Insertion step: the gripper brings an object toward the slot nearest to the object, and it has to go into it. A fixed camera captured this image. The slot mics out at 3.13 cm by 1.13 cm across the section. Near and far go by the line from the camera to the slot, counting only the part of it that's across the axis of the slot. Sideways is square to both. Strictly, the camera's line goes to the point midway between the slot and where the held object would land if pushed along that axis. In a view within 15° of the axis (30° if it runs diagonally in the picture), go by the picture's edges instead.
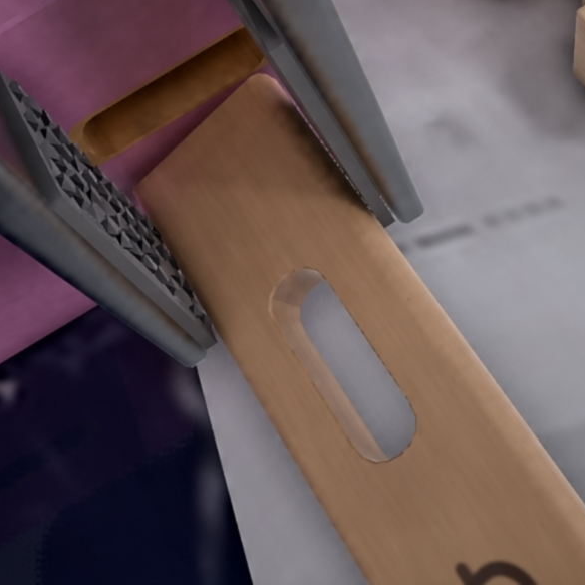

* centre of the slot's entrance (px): (175, 92)
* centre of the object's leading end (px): (204, 139)
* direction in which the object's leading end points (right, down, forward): [-0.42, -0.73, 0.54]
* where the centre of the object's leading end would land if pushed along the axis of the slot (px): (198, 130)
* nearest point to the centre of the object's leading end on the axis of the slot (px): (181, 102)
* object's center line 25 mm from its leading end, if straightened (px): (284, 258)

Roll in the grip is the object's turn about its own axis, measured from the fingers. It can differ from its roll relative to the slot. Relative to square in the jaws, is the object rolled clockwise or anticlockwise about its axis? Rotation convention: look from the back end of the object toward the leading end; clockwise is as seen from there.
anticlockwise

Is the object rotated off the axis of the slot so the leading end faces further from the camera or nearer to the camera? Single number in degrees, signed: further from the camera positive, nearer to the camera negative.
1

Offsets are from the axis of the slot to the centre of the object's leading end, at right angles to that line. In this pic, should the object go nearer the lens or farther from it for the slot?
Nearer

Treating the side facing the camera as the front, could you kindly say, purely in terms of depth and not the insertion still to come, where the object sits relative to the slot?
Behind it

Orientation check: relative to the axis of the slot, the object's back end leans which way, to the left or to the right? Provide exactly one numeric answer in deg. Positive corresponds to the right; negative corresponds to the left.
0

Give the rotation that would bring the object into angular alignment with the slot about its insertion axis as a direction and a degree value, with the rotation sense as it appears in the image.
clockwise 23 deg

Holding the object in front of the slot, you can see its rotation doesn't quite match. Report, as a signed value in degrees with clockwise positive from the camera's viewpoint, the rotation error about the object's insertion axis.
-23 degrees
